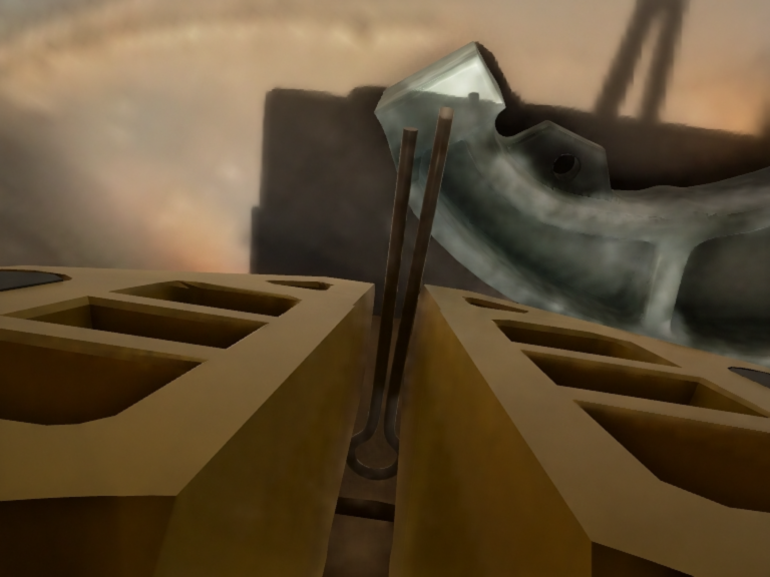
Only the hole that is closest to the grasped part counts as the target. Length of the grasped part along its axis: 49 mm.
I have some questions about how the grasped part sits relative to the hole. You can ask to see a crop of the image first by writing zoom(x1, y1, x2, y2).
zoom(190, 247, 520, 577)
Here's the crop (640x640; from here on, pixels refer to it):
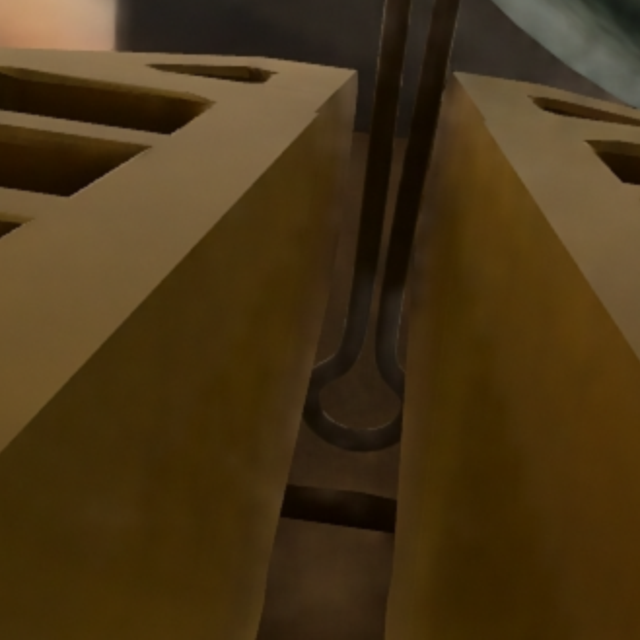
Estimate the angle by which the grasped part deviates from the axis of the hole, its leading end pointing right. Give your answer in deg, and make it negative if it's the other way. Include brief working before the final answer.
Leading end at (352, 448)
30 mm back along its center line: (412, 57)
If it were straight, that would be at (406, 55)
The difference has a component of 6.8 px right
At about 17.73 px/mm, that's 6.8 / 17.73 = 0.4 mm
Its rear end leans asin(0.4 / 30) = 1° that way, so its leading end points left
So: -1
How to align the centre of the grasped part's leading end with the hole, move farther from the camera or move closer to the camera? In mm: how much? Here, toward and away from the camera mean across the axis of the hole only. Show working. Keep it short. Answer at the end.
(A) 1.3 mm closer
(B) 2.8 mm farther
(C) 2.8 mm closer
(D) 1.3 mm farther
Leading end at (352, 448), hole at (339, 507)
Gap along the axis ≈ 2.6 mm
Pushed straight in, it lands at (348, 476)
Its miss has a component of 31.4 px farther from the camera
Scale that way ≈ 11.19 px/mm
Offset = 31.4 / 11.19 = 2.8 mm
So: C
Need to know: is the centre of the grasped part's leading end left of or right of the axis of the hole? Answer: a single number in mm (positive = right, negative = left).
0.3
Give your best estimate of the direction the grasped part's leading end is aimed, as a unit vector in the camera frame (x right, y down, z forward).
[-0.12, 0.87, 0.47]
